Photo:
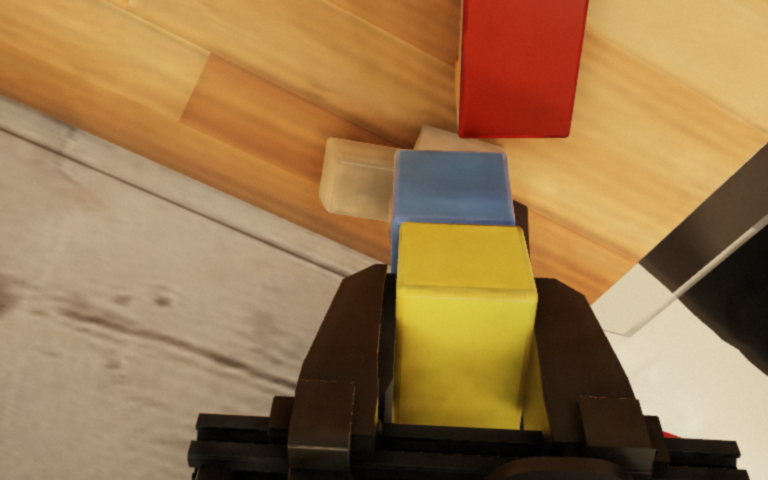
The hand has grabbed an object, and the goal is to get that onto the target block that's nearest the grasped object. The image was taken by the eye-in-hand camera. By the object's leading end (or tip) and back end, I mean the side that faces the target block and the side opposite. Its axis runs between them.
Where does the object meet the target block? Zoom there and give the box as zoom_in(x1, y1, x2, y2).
zoom_in(200, 120, 560, 480)
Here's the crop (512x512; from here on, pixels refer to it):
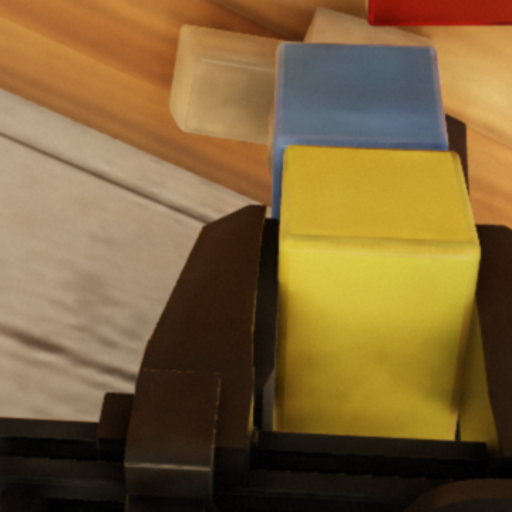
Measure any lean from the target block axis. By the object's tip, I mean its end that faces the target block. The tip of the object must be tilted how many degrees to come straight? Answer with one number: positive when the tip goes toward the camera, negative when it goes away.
+10.5°
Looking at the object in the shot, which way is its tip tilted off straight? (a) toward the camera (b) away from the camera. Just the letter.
b
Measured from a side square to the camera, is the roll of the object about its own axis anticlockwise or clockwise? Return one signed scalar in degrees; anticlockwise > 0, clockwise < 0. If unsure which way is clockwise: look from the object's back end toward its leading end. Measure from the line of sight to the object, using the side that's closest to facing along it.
-6.0
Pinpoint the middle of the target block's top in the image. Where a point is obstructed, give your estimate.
(349, 273)
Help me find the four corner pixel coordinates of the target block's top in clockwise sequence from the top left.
(273, 139), (453, 147), (411, 382), (264, 376)
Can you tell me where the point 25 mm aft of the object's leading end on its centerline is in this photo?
(364, 392)
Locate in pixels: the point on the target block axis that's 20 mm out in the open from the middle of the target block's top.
(352, 361)
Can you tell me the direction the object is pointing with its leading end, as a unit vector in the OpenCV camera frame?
[0.04, -0.51, 0.86]
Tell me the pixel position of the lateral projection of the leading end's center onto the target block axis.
(350, 296)
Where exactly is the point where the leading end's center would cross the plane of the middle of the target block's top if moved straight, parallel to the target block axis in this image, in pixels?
(358, 272)
